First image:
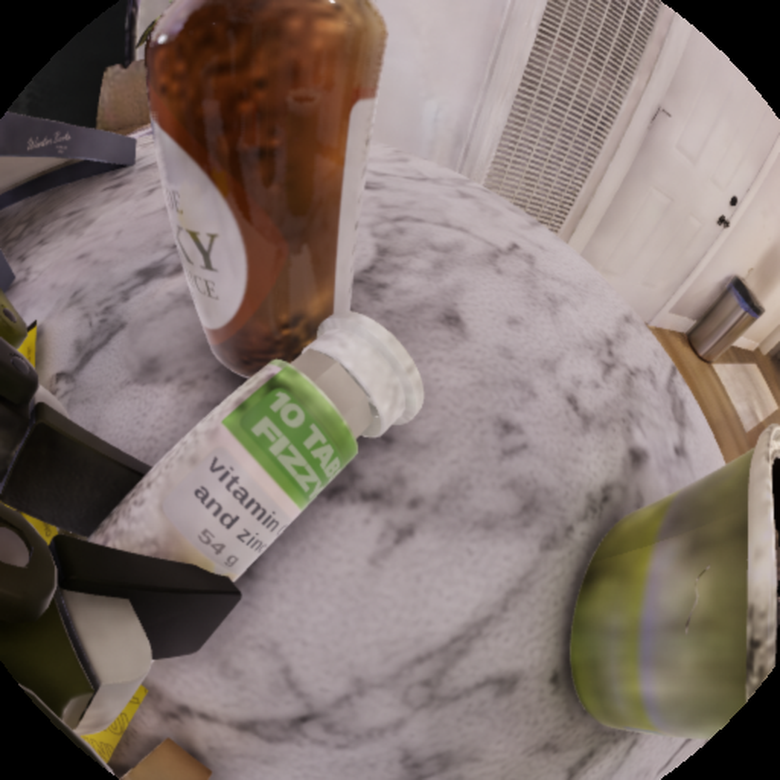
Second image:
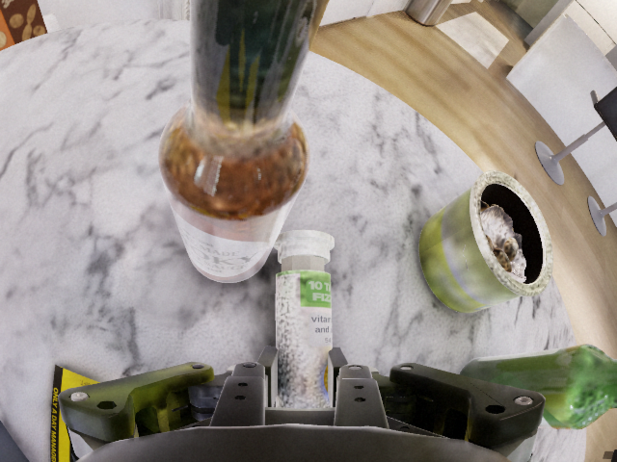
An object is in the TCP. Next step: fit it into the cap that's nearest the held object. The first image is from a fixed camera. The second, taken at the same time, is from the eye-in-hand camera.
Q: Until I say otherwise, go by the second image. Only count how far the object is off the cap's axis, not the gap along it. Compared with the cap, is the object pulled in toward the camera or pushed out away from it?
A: Pulled in
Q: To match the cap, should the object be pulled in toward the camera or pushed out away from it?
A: Pushed out
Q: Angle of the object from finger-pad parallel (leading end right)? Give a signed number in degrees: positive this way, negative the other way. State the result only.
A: 0
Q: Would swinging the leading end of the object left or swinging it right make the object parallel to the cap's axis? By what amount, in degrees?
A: 0°
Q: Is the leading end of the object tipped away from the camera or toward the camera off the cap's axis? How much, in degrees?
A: Toward, 1°
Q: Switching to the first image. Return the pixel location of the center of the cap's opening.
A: [339, 395]
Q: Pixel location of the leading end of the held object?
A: [335, 388]
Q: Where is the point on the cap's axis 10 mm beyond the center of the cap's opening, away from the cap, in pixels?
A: [310, 422]
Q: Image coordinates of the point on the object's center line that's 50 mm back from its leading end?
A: [179, 537]
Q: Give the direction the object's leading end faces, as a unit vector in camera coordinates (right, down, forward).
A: [0.62, -0.62, 0.48]
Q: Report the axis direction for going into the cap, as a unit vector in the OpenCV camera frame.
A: [0.62, -0.61, 0.49]
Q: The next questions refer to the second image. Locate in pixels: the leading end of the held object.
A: [303, 260]
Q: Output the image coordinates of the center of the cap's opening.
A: [303, 261]
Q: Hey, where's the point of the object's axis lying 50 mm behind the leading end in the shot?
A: [303, 354]
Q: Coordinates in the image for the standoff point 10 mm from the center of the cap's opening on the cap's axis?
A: [303, 279]
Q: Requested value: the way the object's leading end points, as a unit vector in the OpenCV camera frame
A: [-0.01, -0.94, 0.33]
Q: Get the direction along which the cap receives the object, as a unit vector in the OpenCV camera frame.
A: [0.00, -0.94, 0.35]
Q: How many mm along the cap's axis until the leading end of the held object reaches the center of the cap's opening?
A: 0.2 mm
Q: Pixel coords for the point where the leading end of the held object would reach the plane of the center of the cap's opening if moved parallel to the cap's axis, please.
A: [303, 260]
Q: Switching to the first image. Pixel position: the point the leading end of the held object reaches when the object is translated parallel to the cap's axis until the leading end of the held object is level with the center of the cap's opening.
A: [336, 388]
